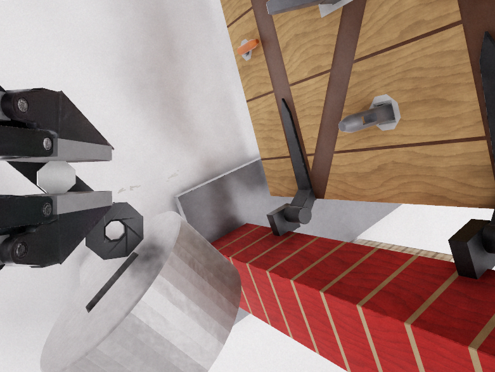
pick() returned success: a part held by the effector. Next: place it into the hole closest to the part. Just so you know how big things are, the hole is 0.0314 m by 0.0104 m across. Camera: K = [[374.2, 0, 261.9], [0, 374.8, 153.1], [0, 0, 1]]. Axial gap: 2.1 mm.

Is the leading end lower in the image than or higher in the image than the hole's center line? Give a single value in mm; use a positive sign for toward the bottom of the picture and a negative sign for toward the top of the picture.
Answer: -17
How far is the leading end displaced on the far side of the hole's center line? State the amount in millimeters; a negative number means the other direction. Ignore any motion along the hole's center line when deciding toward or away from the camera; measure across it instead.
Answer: 2
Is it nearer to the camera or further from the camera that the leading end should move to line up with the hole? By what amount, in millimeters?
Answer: 2 mm nearer
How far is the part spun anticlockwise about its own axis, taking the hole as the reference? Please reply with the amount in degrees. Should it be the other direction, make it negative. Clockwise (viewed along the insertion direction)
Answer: -0.1
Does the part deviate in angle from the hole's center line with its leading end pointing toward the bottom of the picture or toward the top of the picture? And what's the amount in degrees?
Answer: 0.4 degrees down
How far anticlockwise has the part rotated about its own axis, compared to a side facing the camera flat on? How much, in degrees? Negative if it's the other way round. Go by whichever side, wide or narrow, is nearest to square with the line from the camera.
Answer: 2.7
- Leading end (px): (134, 246)
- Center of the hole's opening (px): (112, 280)
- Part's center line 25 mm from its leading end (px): (95, 213)
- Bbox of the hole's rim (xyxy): [85, 251, 138, 313]
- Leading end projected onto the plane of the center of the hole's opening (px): (137, 249)
